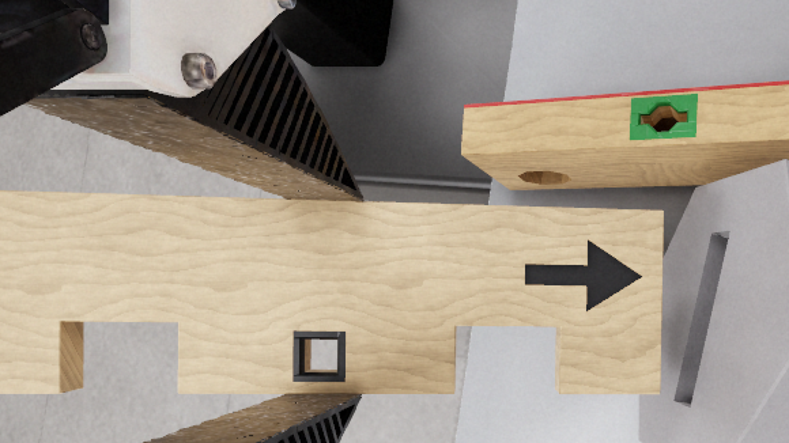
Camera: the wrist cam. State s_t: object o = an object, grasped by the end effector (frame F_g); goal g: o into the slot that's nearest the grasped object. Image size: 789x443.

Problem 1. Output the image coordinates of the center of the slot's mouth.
(701,318)
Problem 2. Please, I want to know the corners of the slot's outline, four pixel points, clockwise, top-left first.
(711,233), (730,230), (690,407), (673,400)
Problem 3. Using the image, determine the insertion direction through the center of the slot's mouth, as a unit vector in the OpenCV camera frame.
[0.95, 0.22, 0.22]
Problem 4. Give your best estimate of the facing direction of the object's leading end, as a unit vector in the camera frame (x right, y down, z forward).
[1.00, 0.01, 0.10]
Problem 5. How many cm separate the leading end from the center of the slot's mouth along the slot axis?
2.26 cm
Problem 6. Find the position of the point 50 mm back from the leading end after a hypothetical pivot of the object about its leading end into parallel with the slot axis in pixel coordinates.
(538,274)
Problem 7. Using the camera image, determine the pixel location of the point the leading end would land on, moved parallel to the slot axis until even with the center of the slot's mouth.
(707,314)
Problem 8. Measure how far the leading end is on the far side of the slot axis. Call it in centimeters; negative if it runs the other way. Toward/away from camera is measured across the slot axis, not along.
-0.45
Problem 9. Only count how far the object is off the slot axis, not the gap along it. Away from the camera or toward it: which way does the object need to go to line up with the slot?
away
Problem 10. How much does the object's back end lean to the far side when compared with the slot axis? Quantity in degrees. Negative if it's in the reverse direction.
+6
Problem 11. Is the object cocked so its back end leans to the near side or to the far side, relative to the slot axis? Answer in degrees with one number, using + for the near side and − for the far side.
-6
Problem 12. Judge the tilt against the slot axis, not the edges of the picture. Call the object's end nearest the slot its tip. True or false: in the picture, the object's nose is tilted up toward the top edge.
True
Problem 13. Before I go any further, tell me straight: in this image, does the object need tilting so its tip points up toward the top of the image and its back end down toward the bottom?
No
